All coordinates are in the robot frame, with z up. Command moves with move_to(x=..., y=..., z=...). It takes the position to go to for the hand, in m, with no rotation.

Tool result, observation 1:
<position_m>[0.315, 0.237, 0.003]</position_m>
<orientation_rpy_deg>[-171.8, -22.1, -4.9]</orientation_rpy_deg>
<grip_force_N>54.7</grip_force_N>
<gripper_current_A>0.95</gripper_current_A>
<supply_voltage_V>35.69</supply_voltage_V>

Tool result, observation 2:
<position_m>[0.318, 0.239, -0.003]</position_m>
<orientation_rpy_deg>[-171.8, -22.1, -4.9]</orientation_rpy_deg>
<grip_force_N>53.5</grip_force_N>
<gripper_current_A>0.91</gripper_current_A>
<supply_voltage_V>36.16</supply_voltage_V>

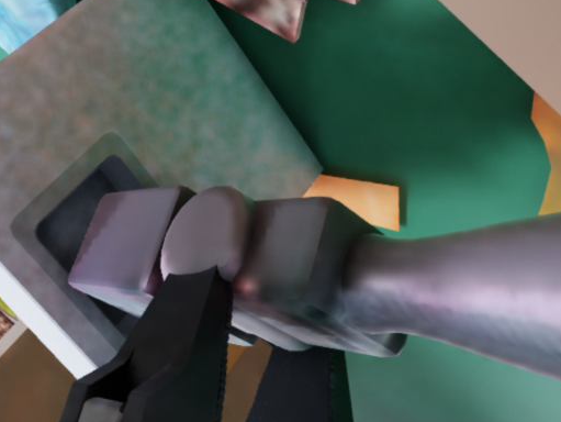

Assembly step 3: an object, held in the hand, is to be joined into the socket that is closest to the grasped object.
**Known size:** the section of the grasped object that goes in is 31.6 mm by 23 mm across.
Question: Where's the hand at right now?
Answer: [0.318, 0.239, -0.003]
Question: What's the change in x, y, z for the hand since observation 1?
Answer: [0.003, 0.002, -0.006]
